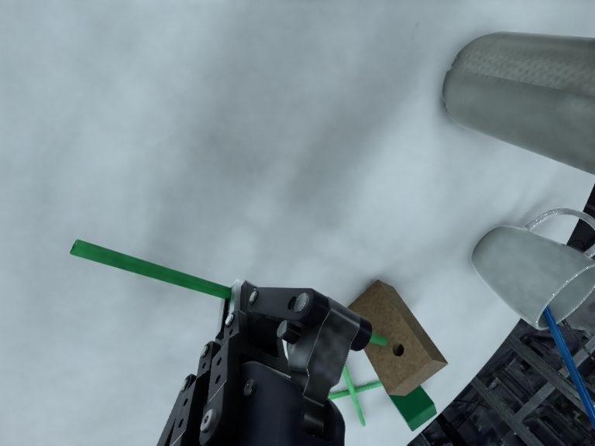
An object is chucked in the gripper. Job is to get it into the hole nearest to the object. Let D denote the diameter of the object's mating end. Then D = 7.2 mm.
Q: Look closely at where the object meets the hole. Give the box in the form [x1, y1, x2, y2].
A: [340, 300, 440, 400]
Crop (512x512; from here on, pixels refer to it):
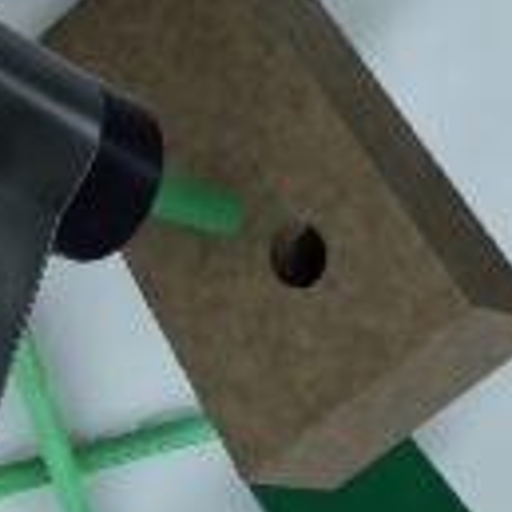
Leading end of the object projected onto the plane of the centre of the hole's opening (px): (254, 221)
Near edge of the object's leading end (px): (243, 218)
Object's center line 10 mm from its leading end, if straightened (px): (194, 205)
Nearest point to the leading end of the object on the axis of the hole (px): (268, 246)
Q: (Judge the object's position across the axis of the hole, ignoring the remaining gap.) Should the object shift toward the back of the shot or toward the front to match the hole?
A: Toward the front
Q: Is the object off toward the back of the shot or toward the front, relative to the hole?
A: Toward the back
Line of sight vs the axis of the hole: 29°
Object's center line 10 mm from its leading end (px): (194, 204)
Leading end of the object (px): (225, 213)
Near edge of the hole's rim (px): (327, 262)
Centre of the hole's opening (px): (297, 254)
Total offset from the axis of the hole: 9.8 mm
